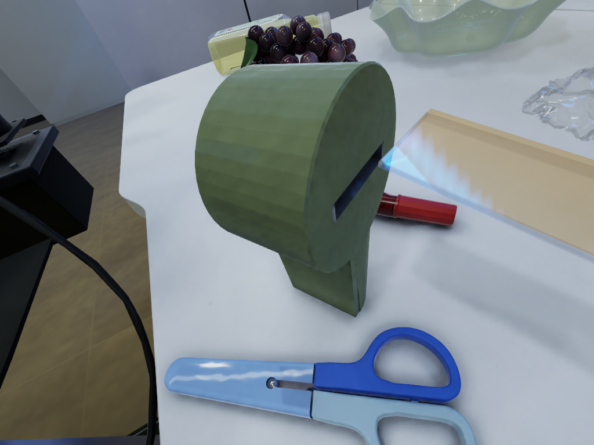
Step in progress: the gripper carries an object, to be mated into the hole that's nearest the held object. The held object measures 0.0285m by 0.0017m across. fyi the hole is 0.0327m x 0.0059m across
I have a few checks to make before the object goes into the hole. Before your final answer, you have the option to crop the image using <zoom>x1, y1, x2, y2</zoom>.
<zoom>224, 0, 594, 370</zoom>
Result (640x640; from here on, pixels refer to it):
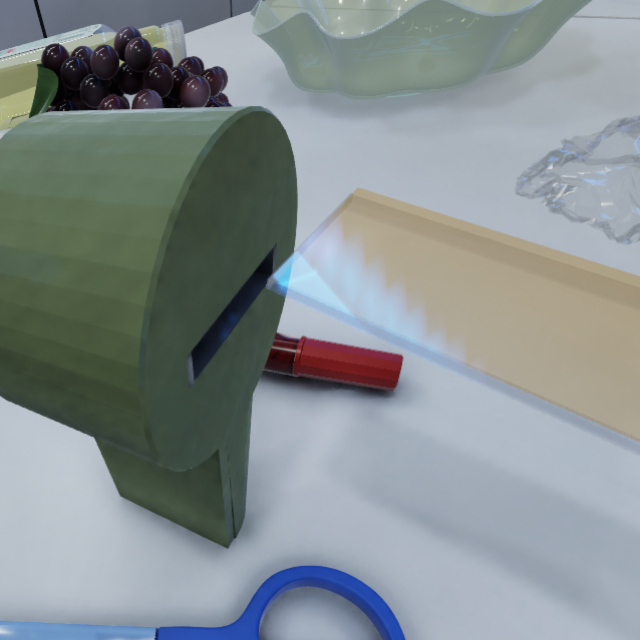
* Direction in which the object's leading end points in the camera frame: [-0.76, -0.49, 0.43]
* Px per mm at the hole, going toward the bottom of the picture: 5.9
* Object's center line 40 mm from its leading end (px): (633, 353)
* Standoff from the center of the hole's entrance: 9.3 mm
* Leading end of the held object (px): (314, 233)
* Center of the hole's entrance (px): (237, 308)
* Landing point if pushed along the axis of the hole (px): (256, 227)

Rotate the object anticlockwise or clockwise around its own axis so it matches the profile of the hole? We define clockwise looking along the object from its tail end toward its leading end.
Clockwise
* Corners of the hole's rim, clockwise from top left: (273, 247), (272, 275), (194, 381), (191, 352)

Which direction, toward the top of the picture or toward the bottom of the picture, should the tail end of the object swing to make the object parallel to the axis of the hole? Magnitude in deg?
Up, 13 degrees

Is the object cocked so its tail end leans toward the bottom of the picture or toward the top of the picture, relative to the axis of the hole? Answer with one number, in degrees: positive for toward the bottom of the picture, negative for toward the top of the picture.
+13
